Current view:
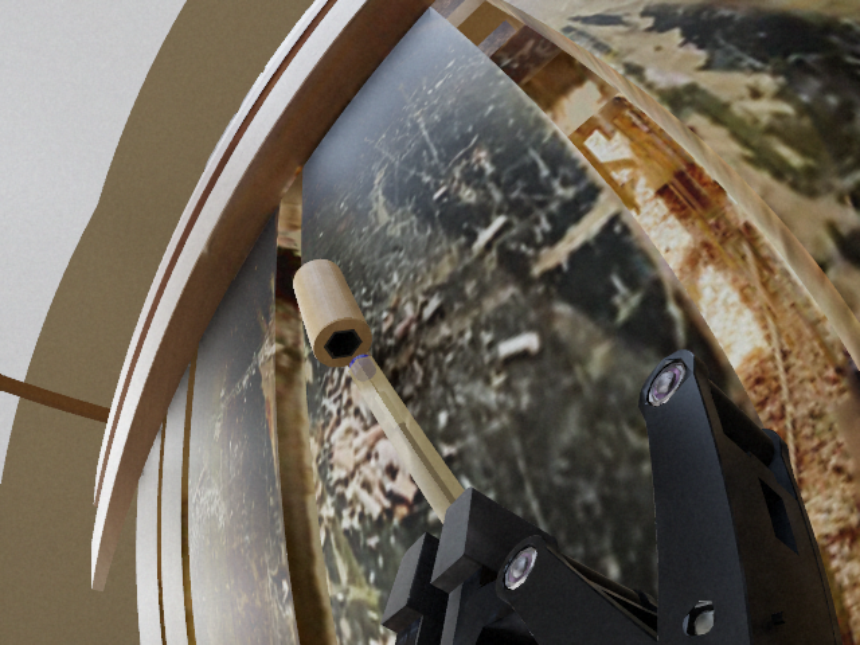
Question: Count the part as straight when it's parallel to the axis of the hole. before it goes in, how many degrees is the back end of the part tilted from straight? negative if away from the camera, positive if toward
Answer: -3°

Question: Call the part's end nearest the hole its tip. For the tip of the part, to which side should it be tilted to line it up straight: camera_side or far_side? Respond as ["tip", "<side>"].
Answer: ["tip", "far_side"]

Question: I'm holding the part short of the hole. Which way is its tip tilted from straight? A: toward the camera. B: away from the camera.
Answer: A

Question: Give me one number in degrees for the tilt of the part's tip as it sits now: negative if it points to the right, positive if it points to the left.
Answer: +6°

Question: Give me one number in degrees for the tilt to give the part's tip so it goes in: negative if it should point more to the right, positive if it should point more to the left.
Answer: -6°

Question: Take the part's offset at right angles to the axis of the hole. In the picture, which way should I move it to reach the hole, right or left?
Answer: left

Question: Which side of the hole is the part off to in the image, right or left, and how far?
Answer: Right, 2.1 mm

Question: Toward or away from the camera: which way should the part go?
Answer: Away from the camera

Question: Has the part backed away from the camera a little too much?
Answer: No

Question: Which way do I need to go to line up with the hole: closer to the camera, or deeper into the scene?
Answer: Deeper into the scene.
